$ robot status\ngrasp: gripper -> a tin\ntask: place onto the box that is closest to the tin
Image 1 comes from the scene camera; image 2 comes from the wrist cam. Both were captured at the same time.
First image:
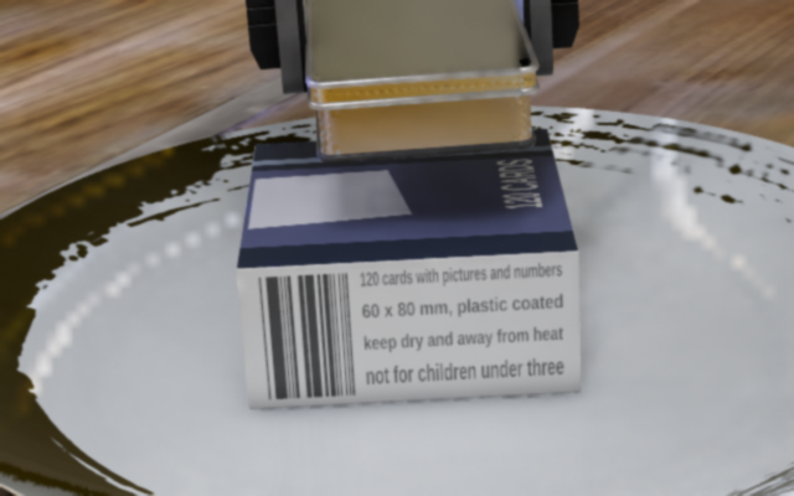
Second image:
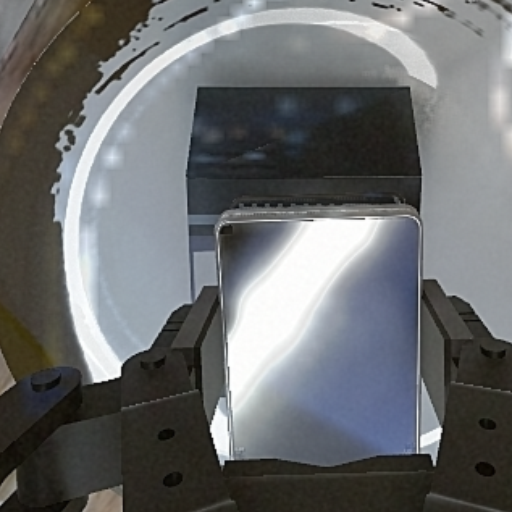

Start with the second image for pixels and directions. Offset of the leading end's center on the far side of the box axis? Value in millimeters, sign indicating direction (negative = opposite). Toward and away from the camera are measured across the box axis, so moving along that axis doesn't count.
-5.1
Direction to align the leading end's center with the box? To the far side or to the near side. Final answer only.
Far side
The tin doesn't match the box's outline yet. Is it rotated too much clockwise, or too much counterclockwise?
It's rotated too much counterclockwise.
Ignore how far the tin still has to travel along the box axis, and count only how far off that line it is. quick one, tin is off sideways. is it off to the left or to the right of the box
to the right
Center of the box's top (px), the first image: [404, 192]
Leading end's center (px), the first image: [418, 103]
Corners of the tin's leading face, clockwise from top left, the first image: [314, 63], [506, 49], [538, 149], [317, 165]
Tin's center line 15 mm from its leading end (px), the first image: [415, 44]
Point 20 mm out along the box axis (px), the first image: [399, 115]
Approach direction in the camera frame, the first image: [0.05, 0.92, 0.39]
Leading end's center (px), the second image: [320, 309]
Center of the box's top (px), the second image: [304, 290]
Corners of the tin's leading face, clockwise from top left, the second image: [229, 195], [404, 190], [403, 413], [243, 418]
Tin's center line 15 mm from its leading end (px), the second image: [321, 340]
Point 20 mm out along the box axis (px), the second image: [304, 323]
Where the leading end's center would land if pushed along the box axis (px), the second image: [318, 275]
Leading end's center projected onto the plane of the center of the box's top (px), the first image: [422, 183]
